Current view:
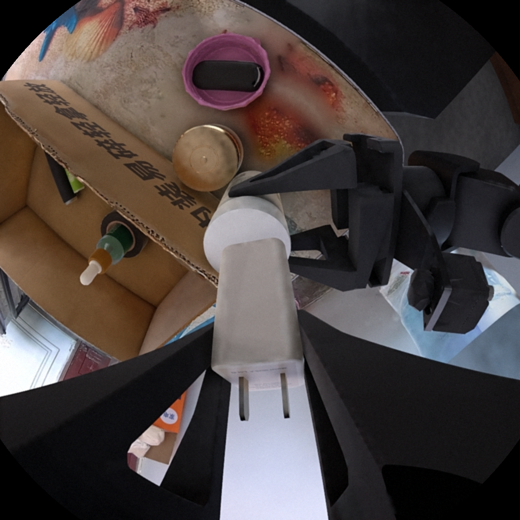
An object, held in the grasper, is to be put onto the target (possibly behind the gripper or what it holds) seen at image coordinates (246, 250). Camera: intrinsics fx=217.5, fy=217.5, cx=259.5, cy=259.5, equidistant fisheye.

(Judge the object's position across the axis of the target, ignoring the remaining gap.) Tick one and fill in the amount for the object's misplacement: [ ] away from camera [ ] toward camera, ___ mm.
Toward camera, 6.6 mm
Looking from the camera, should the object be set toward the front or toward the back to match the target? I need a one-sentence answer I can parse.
It should be set toward the back.
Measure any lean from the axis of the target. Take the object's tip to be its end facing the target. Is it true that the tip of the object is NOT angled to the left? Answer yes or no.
no
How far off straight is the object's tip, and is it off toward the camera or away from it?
9°, toward the camera
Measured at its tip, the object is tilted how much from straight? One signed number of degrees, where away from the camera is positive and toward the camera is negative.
-9°
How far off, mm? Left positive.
-7.3 mm
